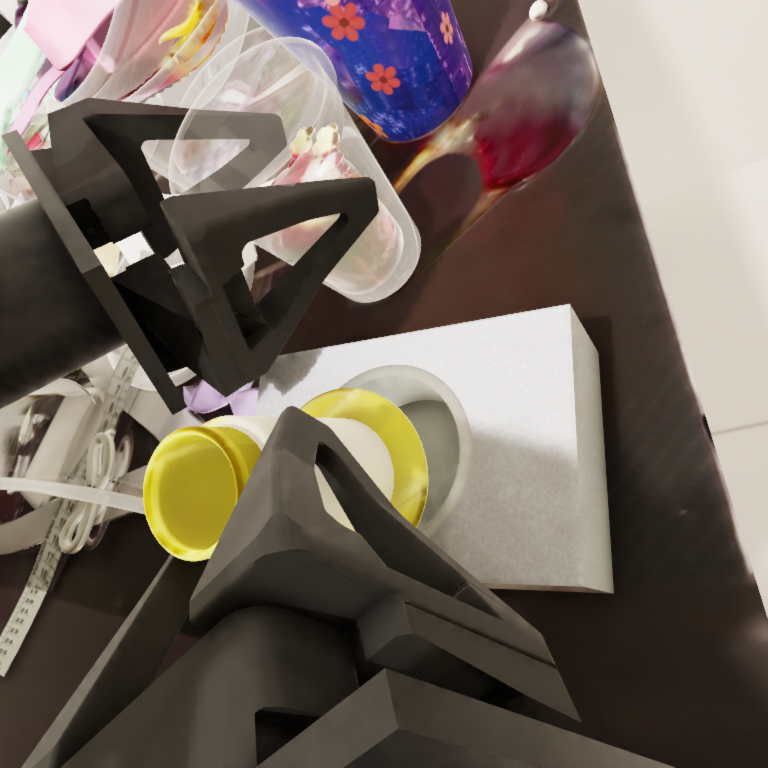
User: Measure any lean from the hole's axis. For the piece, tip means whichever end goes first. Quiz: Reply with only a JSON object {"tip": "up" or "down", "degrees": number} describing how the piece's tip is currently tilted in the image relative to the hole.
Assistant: {"tip": "up", "degrees": 13}
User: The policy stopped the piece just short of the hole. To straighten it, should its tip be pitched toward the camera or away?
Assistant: Its tip should be pitched toward the camera.
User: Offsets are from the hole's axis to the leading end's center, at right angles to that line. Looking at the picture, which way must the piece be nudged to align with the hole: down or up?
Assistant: Up
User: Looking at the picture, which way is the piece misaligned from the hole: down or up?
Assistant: Down
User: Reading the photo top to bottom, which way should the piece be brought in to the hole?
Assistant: Toward the top
